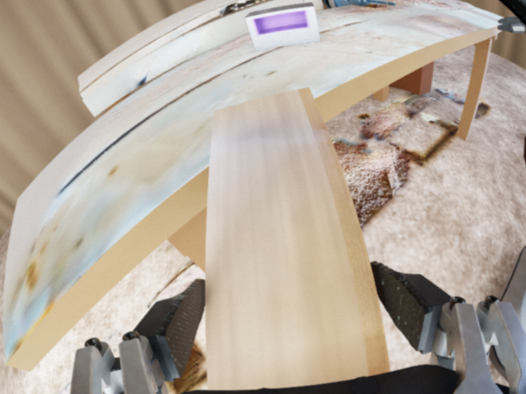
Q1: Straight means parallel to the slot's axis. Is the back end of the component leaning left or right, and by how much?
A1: Right, 10.4°

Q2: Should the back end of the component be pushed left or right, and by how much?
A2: Left, 10.4°

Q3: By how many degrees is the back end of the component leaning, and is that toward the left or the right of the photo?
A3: 10.4°, toward the right.

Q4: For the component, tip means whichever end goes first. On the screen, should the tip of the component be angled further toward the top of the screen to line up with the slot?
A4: No

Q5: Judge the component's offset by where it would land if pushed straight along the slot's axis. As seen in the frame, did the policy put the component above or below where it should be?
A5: Below
